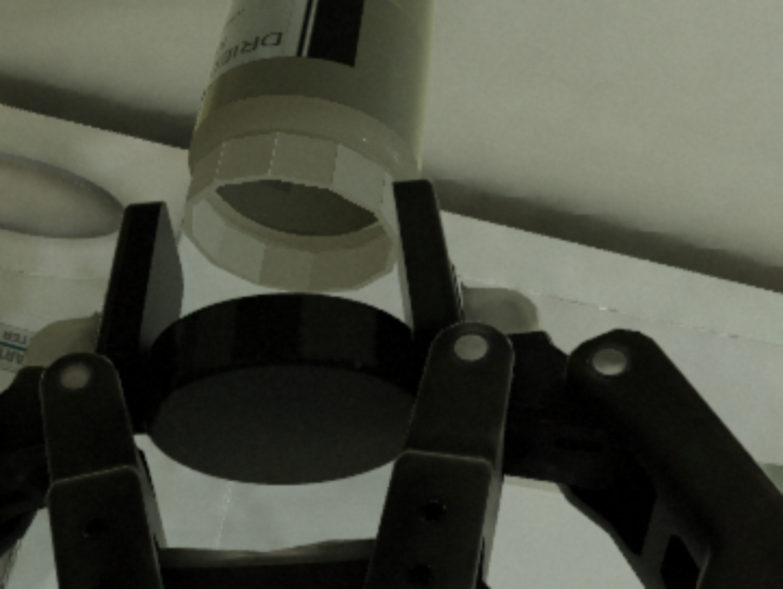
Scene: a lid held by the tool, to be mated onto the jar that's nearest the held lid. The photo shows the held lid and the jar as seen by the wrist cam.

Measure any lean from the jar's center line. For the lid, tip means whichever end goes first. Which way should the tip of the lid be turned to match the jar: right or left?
Right
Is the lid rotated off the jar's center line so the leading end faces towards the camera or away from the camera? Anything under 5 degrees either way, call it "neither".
away
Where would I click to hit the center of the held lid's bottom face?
(286, 367)
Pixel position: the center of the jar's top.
(290, 239)
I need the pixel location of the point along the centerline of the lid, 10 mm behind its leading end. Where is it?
(287, 421)
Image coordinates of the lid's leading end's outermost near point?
(299, 291)
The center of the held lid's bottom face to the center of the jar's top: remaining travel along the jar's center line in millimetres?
24.2 mm
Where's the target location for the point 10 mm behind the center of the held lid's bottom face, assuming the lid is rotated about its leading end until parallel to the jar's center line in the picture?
(275, 423)
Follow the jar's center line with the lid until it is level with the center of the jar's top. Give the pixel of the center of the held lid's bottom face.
(309, 242)
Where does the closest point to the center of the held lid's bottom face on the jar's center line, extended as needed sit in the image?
(265, 363)
